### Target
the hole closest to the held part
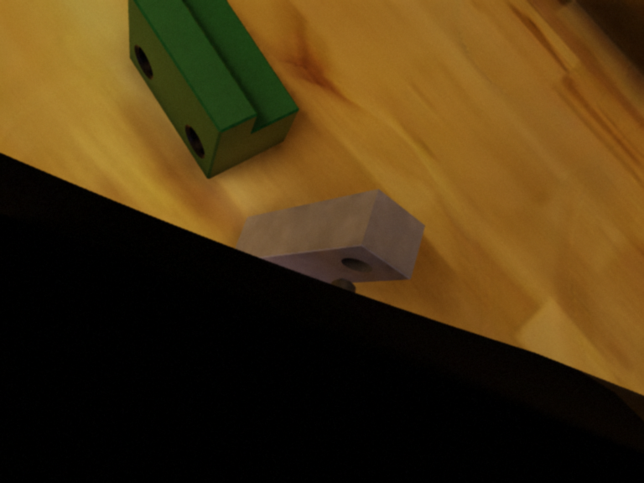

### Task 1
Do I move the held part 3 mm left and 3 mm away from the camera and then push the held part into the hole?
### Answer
No. That move goes the wrong way. Tilt the held part's back end 3 degrees left and 15 degrees away from the camera, pivoting on its leading end. Move the held part 3 mm right and 3 mm away from the camera. Then push it straight in.
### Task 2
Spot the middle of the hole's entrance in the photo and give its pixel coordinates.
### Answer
(356, 265)
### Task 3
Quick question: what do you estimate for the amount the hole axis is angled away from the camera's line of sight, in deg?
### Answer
70 degrees
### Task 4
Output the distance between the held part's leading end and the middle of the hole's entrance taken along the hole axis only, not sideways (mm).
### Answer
10 mm
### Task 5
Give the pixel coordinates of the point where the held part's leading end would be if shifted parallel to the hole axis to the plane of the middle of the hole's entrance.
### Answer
(351, 261)
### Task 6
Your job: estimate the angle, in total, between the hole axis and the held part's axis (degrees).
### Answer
16 degrees
